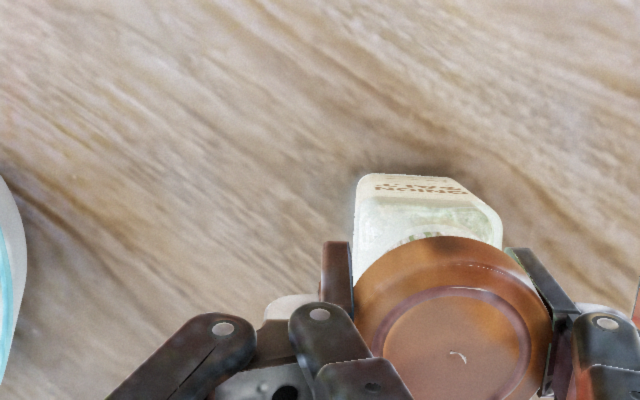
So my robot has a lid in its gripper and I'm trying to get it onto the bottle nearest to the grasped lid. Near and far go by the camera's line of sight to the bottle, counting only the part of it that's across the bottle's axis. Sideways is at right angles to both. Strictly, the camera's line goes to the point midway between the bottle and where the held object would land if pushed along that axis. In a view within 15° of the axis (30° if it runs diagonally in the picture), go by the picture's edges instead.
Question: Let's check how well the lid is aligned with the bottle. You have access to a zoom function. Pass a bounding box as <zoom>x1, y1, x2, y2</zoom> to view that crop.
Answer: <zoom>240, 70, 570, 400</zoom>
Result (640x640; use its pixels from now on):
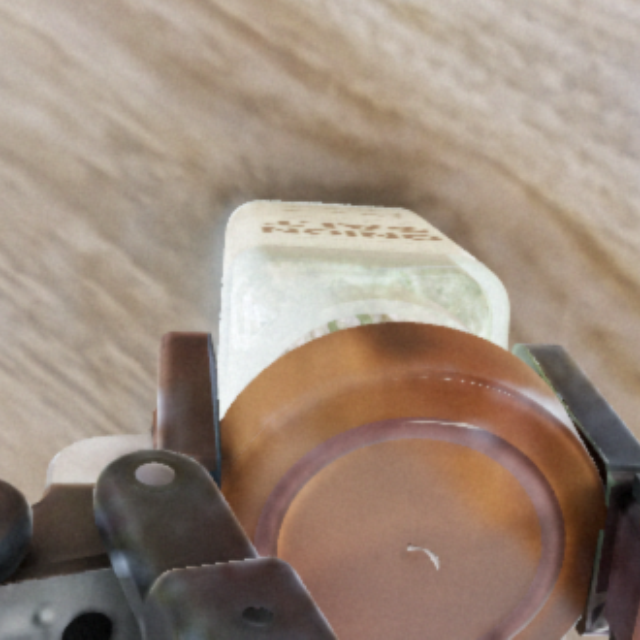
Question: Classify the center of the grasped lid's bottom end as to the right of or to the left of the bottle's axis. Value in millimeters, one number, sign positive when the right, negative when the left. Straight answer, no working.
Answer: 0
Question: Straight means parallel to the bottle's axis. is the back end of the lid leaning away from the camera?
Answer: yes
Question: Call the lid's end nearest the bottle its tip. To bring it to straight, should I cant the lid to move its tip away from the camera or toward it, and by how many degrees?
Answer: Tip away from the camera, 14.8°
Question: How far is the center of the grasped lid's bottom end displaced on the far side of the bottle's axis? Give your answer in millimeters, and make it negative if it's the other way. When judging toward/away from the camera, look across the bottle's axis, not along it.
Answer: 1
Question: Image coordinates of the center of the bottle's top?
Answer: (374, 440)
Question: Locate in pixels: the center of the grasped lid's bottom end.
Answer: (390, 489)
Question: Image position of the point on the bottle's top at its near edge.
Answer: (324, 306)
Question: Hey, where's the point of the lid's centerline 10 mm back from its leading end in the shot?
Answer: (405, 540)
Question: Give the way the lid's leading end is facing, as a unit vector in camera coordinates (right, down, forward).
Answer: [0.01, -0.39, 0.92]
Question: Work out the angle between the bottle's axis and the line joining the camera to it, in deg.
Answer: 17.9 degrees
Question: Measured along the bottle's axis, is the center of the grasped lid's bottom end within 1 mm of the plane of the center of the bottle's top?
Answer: no
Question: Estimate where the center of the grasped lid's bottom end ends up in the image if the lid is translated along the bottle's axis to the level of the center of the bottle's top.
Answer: (373, 444)
